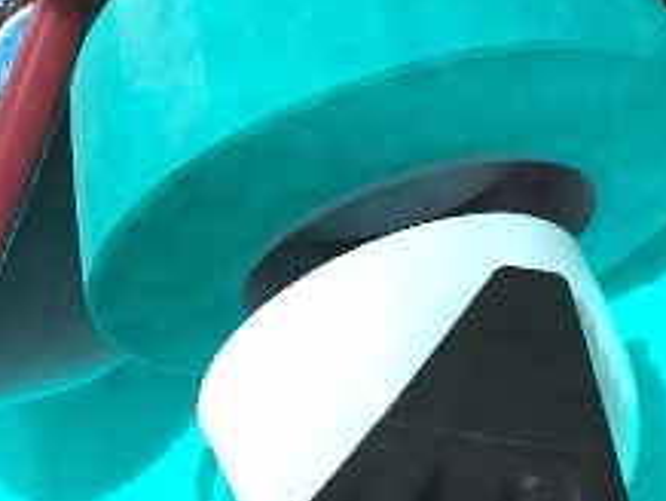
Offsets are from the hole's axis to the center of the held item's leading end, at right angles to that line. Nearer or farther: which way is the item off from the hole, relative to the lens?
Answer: Nearer
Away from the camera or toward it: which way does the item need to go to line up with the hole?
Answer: away
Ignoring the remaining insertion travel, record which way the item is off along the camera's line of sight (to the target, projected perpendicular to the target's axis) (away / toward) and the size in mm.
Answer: Toward, 14.8 mm
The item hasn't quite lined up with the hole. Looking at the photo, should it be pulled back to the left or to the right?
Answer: It should be pulled back to the right.
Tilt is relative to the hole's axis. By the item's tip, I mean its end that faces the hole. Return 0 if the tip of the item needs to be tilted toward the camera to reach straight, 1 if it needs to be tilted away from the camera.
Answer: 0
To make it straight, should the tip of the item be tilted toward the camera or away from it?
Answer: The tip should be tilted 13° toward the camera.
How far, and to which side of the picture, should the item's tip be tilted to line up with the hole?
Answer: 9° to the right
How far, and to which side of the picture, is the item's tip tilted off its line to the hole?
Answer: 9° to the left
